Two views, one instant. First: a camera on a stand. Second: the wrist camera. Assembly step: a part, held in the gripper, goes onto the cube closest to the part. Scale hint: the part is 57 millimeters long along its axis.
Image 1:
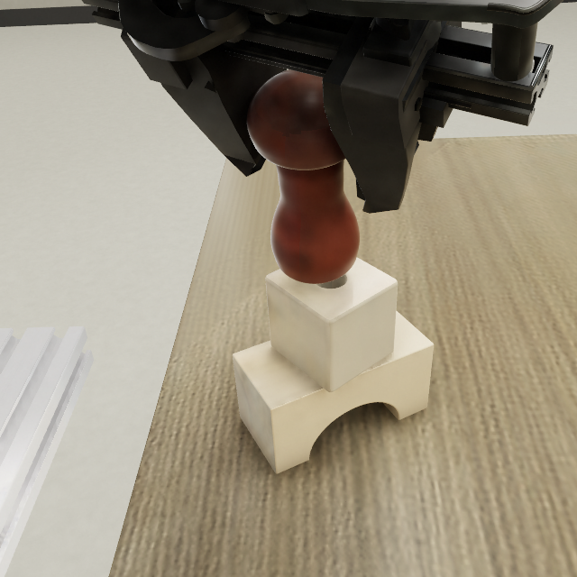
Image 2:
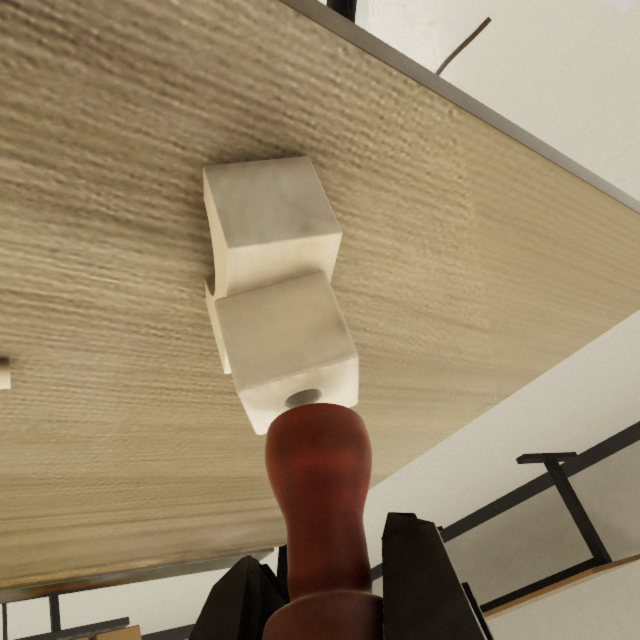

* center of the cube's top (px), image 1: (331, 277)
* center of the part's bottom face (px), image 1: (316, 253)
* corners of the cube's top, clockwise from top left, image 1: (262, 274), (333, 241), (401, 280), (328, 320)
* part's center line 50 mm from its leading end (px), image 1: (306, 108)
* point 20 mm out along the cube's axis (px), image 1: (330, 219)
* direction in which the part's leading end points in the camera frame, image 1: [0.08, 0.62, 0.78]
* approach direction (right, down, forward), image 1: [0.05, 0.82, 0.57]
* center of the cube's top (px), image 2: (304, 400)
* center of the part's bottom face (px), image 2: (316, 430)
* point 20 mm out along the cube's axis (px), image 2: (328, 473)
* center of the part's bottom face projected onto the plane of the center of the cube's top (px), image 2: (303, 391)
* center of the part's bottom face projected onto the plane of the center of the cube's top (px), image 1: (316, 284)
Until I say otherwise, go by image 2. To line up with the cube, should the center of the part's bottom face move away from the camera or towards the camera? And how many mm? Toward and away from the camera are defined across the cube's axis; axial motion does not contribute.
away, 6 mm
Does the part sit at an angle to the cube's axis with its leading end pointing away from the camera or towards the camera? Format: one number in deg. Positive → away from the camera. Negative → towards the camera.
13
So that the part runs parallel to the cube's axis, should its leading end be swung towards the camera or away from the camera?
towards
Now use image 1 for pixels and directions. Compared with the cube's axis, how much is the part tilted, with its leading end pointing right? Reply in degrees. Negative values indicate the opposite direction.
1
